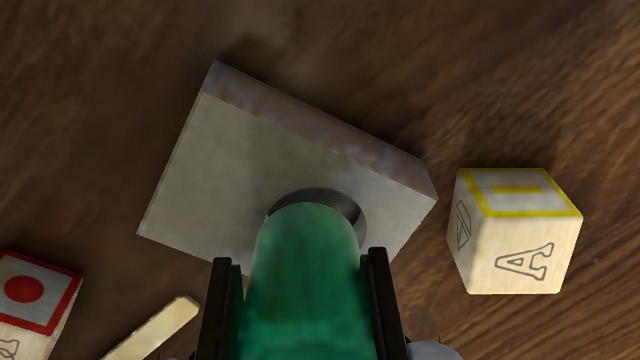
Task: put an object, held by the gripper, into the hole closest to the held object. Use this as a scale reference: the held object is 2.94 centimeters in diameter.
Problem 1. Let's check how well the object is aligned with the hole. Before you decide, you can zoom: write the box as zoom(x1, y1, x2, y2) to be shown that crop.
zoom(160, 50, 470, 360)
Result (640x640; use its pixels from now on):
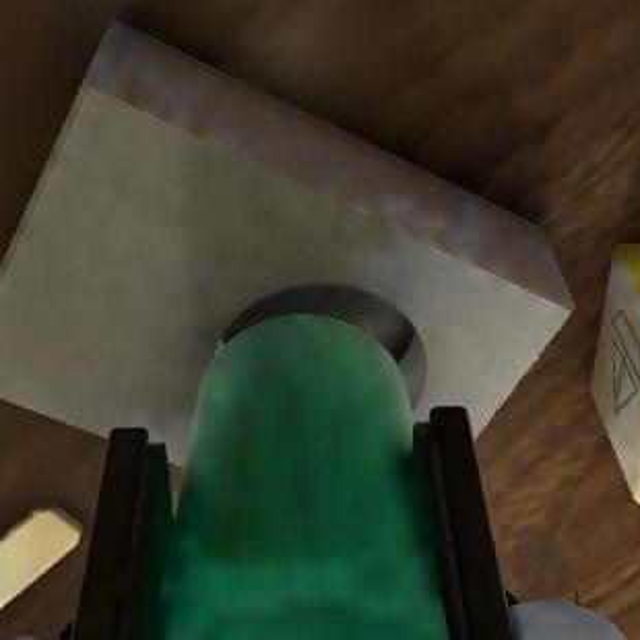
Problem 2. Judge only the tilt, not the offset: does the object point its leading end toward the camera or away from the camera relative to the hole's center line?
Away
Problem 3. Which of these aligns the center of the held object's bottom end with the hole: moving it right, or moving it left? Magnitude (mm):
Right, 2.6 mm
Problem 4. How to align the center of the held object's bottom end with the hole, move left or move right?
Right
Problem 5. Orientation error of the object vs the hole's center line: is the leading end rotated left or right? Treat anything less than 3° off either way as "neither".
neither
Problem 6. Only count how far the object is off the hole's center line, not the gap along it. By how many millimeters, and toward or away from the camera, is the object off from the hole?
1.5 mm away from the camera.
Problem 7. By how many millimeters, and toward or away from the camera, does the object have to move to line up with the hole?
1.5 mm toward the camera.
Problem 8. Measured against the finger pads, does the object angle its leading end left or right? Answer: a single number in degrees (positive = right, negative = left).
0
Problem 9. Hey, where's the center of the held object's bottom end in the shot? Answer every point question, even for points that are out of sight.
(302, 408)
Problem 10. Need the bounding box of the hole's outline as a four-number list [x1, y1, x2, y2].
[213, 283, 427, 456]
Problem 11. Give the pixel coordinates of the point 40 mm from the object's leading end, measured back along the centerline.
(305, 593)
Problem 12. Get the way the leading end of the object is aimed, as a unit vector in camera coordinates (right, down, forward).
[-0.03, -0.36, 0.93]
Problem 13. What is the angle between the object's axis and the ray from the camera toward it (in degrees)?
29°
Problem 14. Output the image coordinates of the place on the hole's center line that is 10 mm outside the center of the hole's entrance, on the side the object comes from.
(322, 418)
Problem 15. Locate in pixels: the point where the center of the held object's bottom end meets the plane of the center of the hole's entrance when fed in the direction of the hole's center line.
(302, 383)
